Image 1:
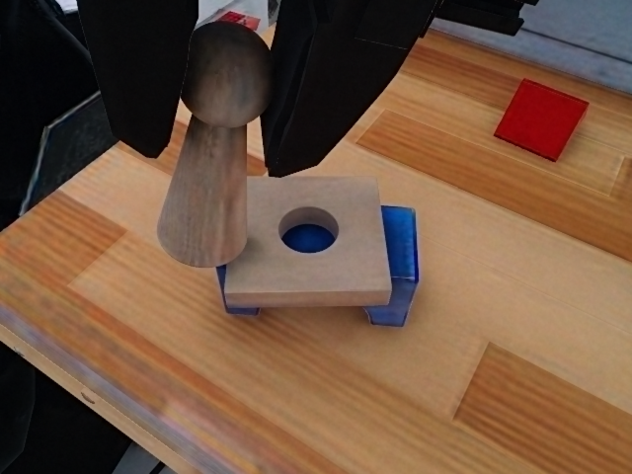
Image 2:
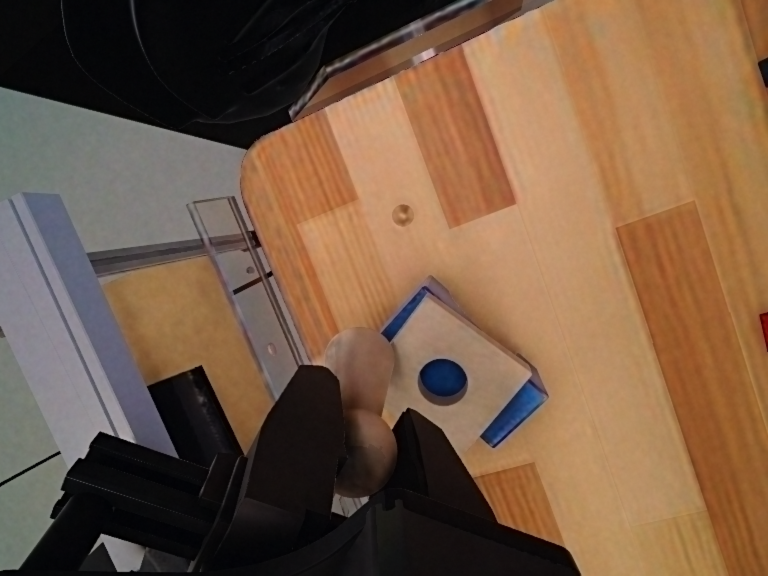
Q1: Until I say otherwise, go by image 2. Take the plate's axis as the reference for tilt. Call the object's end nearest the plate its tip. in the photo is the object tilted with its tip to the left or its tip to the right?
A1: left
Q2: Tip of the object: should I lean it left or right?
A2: Right.
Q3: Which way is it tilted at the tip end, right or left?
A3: left
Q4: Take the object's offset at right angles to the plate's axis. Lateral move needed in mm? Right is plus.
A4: 29.4 mm
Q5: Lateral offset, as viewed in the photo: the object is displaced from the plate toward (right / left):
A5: Left
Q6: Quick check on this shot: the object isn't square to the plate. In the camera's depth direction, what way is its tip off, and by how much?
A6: Toward the camera, 3°
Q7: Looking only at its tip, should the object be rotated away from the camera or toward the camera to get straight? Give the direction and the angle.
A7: Away from the camera, 3°
